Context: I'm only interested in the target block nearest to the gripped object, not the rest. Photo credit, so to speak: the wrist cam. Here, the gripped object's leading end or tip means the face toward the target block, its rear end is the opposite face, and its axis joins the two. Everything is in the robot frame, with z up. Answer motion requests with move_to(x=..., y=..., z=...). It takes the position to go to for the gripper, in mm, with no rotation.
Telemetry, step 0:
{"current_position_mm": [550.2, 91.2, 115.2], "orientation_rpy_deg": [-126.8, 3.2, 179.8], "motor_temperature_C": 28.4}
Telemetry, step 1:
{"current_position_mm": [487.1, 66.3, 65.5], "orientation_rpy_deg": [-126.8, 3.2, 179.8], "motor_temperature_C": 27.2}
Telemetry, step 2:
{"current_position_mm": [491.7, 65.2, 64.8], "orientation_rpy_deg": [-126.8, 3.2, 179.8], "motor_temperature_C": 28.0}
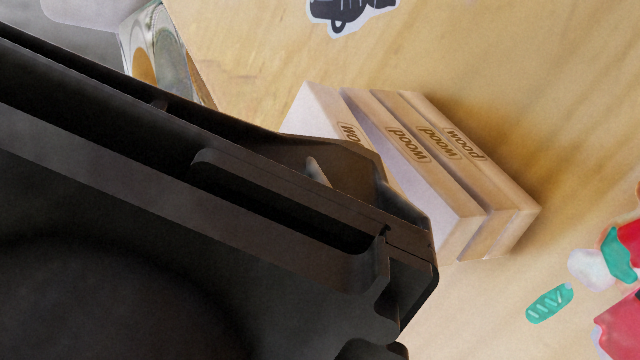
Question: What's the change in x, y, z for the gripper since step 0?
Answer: [-58.5, -26.0, -50.4]
